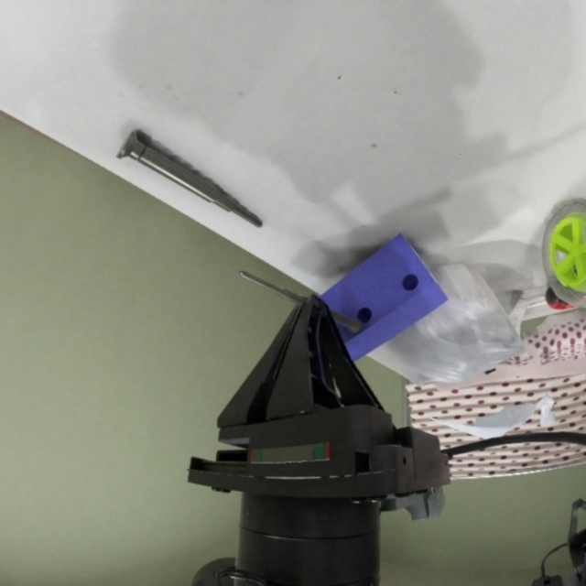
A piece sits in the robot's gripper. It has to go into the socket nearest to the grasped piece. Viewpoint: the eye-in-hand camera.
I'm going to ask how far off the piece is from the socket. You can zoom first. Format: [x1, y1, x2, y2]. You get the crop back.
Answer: [310, 280, 410, 380]
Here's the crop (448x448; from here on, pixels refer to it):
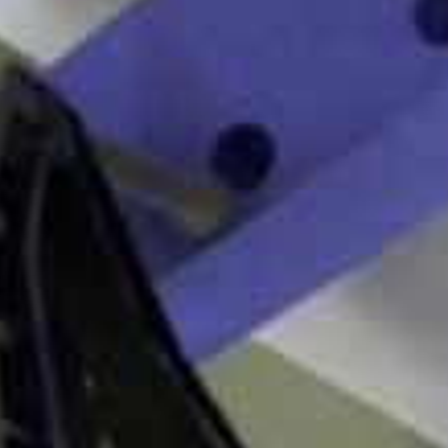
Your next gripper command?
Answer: Shift the piece 9 mm up in the image and 2 mm closer to the camera. Then push it straight in.
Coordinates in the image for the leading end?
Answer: [203, 205]
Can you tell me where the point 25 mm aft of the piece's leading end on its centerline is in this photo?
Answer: [111, 163]
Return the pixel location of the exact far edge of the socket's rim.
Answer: [213, 145]
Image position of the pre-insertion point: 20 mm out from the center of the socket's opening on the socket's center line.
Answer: [174, 124]
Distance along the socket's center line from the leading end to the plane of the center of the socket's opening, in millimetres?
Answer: 1 mm
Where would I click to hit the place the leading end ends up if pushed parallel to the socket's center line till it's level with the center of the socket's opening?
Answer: [207, 207]
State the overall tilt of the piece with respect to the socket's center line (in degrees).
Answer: 2°
